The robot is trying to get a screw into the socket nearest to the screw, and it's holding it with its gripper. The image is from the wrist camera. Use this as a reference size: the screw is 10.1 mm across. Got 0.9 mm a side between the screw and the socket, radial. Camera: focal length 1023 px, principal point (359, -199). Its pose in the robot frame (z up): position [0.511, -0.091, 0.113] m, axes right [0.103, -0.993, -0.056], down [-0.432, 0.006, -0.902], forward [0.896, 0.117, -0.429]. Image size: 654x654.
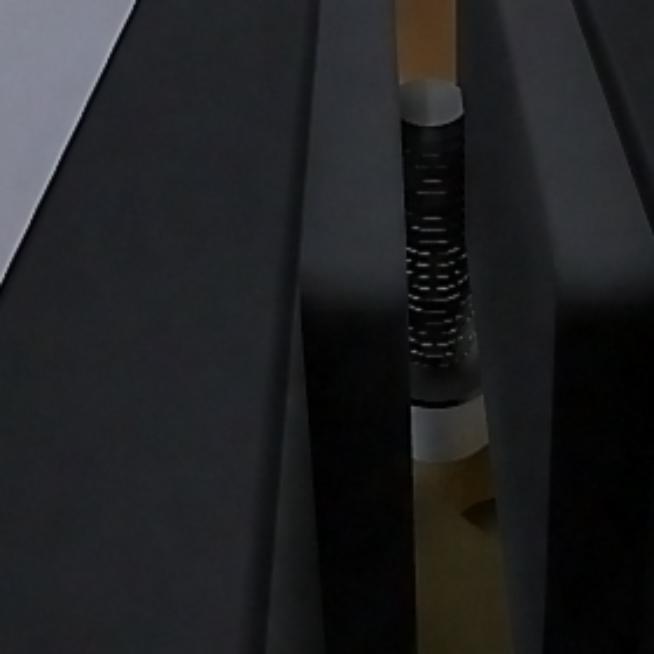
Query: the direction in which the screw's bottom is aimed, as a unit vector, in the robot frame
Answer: [-0.07, 0.01, -1.00]

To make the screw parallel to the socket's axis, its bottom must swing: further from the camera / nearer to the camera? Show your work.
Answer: If it were straight, the screw would be seen about 34° from end-on
It's seen about 38° from end-on
Its tail end leans 38 - 34 = 4° further from the camera, so its bottom points nearer to the camera
Answer: further

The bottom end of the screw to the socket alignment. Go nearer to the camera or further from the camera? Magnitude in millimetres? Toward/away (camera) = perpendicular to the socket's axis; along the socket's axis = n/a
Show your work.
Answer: Bottom at (433, 401), socket at (510, 454)
Gap along the axis ≈ 9.4 mm
Pushed straight in, it lands at (436, 482)
Its miss has a component of 31.8 px nearer to the camera
Scale that way ≈ 13.39 px/mm
Offset = 31.8 / 13.39 = 2.4 mm
Answer: further, 2.4 mm

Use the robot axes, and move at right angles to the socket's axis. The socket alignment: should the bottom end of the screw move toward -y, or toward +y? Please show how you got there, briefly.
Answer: Move to the right ≈ 5.6 mm, along [0.02, -1.00, 0.00]
Move further from the camera ≈ 2.4 mm, along [1.00, 0.02, 0.00]
y: 5.6 × -1.0 + 2.4 × 0.02 = -5.6 mm
Answer: -y

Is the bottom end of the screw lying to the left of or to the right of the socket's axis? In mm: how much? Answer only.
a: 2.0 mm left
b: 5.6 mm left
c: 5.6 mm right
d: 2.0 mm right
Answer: b

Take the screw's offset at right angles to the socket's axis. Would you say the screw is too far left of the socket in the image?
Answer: Yes

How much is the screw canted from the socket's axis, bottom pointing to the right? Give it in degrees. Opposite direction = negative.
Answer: -1

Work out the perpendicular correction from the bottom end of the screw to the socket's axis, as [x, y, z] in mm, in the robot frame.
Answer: [2.5, -5.6, 0.0]

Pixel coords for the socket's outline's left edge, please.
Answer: (432, 450)

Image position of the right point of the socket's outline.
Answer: (590, 458)

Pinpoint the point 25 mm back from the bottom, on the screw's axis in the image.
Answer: (429, 113)

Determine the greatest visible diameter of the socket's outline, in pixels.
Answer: 165 px

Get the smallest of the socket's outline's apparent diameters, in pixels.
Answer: 149 px

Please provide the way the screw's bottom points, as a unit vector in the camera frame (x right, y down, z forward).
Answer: [0.04, 0.93, 0.36]

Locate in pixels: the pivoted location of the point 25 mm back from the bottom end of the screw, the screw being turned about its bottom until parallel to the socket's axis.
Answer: (423, 133)
